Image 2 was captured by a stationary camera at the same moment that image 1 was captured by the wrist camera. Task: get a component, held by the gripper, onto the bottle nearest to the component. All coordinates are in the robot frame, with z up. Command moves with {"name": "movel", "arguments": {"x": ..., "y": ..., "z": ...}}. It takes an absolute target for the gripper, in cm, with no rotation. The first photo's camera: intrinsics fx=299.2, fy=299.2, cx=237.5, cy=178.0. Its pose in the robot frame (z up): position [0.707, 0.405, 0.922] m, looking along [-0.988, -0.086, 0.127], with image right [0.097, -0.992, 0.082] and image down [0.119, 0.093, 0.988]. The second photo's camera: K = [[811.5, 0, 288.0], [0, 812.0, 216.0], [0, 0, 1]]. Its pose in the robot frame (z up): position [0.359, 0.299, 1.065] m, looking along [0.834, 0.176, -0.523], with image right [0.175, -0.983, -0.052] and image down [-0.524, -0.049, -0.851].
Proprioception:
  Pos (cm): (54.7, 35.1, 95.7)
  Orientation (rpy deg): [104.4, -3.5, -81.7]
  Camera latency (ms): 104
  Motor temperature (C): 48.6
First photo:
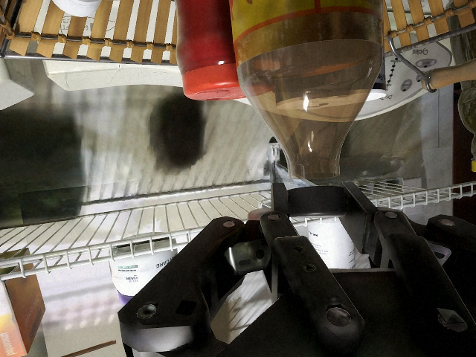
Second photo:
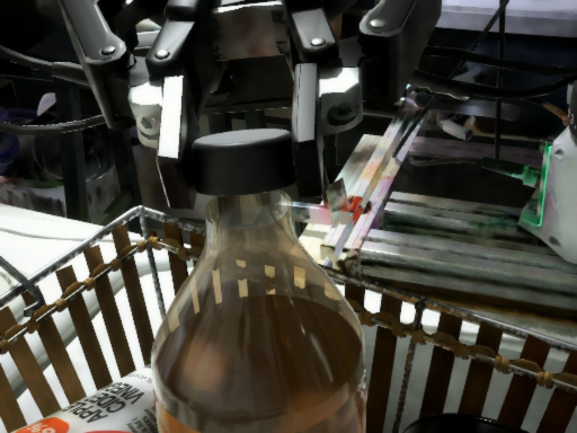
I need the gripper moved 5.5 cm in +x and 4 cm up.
{"name": "movel", "arguments": {"x": 60.2, "y": 35.1, "z": 99.7}}
